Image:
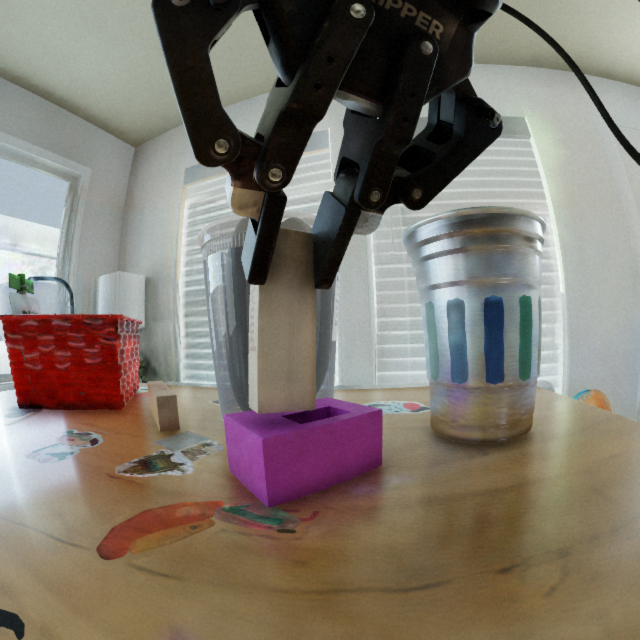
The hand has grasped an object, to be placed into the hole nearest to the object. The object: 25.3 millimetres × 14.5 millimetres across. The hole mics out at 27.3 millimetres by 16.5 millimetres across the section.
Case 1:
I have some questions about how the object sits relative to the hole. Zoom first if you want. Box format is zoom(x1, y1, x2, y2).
zoom(90, 190, 440, 540)
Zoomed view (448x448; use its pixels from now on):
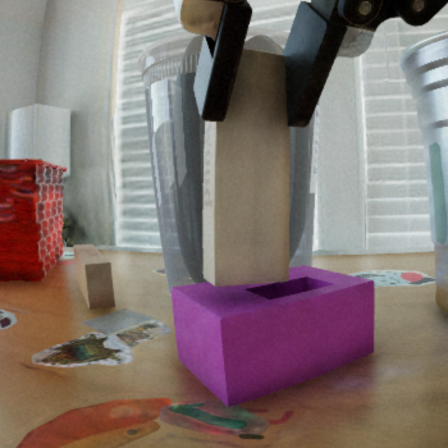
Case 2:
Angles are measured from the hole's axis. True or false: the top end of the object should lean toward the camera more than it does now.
True
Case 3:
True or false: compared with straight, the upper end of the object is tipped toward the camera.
False
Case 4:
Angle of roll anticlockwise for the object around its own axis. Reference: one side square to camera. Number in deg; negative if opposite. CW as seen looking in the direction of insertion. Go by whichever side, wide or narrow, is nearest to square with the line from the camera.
20
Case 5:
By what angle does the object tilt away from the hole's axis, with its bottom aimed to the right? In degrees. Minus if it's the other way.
-2
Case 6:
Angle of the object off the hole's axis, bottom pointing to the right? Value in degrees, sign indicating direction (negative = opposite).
-2
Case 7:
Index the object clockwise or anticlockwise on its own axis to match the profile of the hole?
Anticlockwise
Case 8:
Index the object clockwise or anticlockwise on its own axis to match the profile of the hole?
Anticlockwise
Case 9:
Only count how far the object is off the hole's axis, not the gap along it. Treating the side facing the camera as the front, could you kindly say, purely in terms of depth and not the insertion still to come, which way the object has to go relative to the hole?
Toward the back
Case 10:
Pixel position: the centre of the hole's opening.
[290, 287]
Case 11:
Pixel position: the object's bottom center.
[245, 280]
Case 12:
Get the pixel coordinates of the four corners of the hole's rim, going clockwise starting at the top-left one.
[244, 289], [306, 276], [335, 284], [270, 299]
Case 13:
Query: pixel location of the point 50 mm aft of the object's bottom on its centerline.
[246, 129]
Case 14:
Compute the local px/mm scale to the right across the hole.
2.9
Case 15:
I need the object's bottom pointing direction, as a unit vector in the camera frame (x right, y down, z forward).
[0.00, 1.00, -0.09]
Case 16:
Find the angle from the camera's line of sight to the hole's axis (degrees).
75 deg
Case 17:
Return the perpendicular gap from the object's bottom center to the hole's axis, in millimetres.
16.2 mm
